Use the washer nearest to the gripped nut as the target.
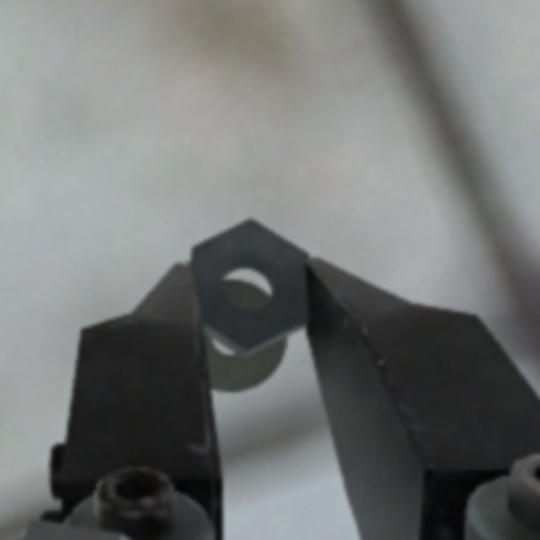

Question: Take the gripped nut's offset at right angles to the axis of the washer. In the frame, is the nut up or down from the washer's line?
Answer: It's up from the line in the frame.

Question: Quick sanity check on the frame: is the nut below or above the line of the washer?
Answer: Above

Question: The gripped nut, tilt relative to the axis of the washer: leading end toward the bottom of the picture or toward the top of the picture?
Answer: Down

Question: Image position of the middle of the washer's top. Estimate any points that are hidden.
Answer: [229, 335]

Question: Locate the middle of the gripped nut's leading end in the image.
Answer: [244, 295]

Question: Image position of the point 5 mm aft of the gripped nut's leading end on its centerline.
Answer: [247, 286]

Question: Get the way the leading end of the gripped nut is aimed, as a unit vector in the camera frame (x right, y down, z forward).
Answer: [0.06, 0.30, 0.95]

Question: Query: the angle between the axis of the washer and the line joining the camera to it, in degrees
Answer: 4

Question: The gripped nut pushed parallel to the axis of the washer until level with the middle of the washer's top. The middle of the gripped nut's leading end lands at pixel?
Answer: [248, 298]
